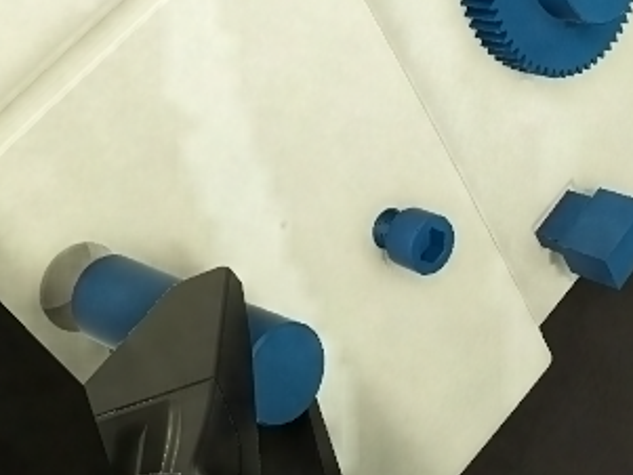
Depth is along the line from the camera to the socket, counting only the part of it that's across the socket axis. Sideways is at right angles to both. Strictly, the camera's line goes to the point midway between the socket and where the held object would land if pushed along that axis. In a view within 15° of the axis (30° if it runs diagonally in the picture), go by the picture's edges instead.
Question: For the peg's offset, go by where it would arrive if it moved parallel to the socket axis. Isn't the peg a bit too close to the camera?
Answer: No
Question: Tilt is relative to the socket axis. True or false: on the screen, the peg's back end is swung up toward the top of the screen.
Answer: True
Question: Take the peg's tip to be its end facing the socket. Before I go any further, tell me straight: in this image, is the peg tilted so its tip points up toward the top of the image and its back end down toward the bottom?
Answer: No
